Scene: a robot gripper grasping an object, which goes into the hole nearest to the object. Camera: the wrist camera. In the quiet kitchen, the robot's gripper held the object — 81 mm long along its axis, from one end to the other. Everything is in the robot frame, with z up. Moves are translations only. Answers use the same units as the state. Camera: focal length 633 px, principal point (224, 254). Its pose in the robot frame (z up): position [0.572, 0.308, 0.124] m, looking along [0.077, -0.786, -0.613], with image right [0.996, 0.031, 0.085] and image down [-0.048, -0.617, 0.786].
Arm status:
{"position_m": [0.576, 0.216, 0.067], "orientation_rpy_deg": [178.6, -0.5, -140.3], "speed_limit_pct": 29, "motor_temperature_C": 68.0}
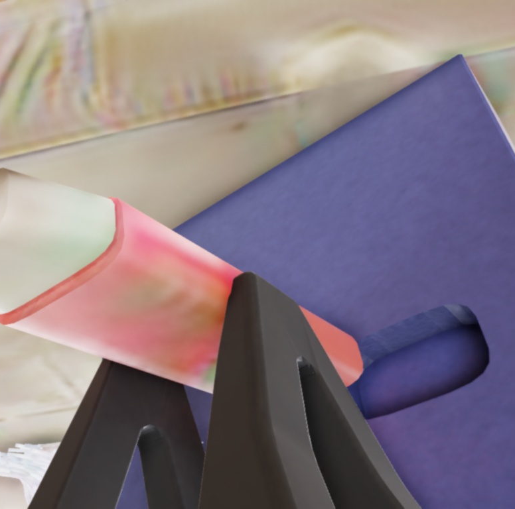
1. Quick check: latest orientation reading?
[178.6, -0.5, -140.3]
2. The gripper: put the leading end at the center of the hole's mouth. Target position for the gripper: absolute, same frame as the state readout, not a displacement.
[0.593, 0.226, 0.071]
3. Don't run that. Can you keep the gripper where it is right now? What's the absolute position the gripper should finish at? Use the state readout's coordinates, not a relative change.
[0.576, 0.216, 0.067]
